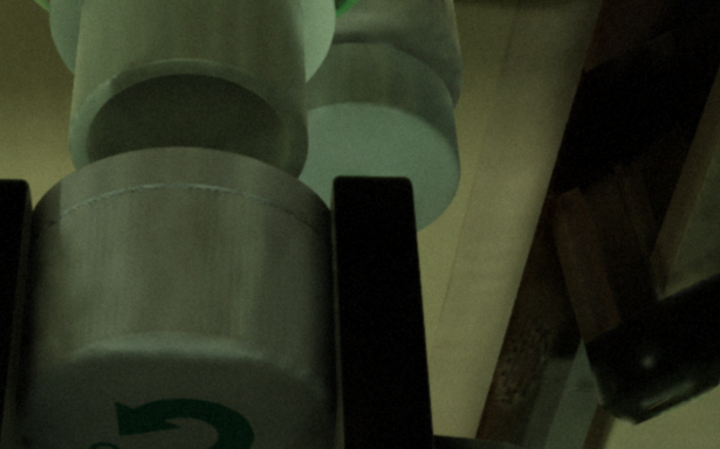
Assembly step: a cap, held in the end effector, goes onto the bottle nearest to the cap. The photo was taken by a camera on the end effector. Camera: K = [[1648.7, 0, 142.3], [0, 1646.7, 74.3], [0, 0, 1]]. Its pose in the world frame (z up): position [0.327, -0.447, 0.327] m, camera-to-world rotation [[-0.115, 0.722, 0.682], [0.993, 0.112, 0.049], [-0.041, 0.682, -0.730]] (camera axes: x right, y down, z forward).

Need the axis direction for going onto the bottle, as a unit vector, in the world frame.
[0.00, 0.00, -1.00]

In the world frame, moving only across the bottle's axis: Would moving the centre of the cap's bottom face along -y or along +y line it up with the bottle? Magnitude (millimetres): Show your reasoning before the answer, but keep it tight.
Move right ≈ 0.2 mm, along [-0.11, 0.99, 0.00]
Move to the far side ≈ 1.7 mm, along [0.99, 0.11, 0.00]
y: 0.2 × 0.99 + 1.7 × 0.11 = 0.4 mm
Answer: 0.4 mm +y

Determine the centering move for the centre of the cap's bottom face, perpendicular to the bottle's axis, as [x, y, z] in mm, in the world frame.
[1.7, 0.4, 0.0]

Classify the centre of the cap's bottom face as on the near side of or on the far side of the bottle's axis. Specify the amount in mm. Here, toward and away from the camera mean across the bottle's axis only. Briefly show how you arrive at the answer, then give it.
Leading end at (182, 246), bottle at (187, 149)
Gap along the axis ≈ 15.0 mm
Pushed straight on, it lands at (186, 137)
Its miss has a component of 11.5 px to the near side
Scale that way ≈ 6.71 px/mm
Offset = 11.5 / 6.71 = 1.7 mm
Answer: 1.7 mm to the near side

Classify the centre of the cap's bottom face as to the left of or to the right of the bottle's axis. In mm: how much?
0.2 mm left

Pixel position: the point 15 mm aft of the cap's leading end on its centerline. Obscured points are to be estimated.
(179, 378)

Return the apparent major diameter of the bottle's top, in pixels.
242

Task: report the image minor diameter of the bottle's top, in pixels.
168

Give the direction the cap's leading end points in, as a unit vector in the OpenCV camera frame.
[0.04, -0.73, 0.68]
